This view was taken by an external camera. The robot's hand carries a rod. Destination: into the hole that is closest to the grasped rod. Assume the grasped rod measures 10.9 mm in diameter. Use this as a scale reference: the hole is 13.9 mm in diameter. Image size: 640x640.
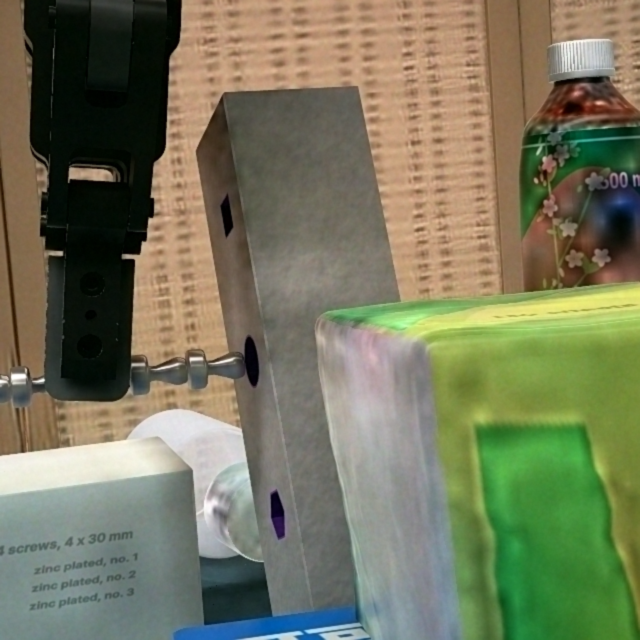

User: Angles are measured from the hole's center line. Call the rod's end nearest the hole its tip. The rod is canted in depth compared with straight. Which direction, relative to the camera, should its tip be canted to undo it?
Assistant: Away from the camera
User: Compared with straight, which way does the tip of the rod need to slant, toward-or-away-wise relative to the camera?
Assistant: Away from the camera
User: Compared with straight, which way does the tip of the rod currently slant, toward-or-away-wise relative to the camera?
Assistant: Toward the camera
